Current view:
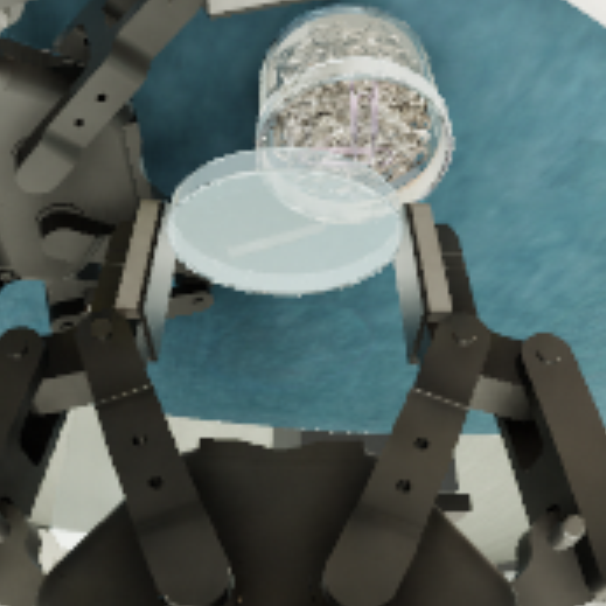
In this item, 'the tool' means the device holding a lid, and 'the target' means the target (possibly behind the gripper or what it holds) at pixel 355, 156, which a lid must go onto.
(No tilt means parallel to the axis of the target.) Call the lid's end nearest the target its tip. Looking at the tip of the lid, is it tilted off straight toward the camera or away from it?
Toward

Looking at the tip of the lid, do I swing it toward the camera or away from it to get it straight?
Away

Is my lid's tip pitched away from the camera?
No.

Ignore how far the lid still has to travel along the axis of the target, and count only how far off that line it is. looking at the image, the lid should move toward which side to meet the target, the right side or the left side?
the right side

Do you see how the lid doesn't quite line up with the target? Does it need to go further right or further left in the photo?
It needs to go further right.

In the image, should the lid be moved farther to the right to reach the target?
Yes
